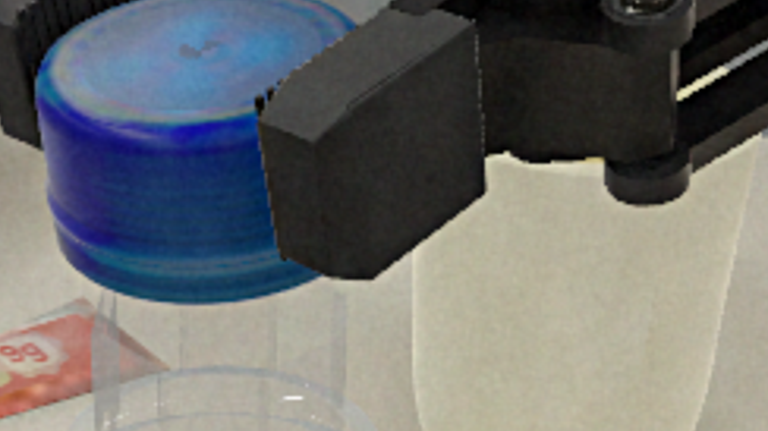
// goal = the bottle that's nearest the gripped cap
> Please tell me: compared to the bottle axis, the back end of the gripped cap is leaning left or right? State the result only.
left
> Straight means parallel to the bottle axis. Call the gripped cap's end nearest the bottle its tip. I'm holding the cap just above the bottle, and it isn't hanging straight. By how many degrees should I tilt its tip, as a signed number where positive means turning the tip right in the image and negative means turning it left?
-5.0°
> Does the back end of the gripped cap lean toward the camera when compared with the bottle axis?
yes
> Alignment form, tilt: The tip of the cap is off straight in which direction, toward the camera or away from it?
The tip is off straight by 5.2° away from the camera.
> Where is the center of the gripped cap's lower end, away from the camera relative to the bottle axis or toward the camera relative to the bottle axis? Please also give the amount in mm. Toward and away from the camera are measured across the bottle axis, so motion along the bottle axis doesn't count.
away, 2.7 mm
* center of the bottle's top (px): (220, 315)
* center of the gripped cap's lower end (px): (218, 216)
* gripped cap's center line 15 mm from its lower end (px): (203, 73)
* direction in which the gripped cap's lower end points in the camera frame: [0.09, 0.78, 0.62]
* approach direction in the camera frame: [0.01, 0.83, 0.55]
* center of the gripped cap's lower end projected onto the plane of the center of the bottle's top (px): (219, 302)
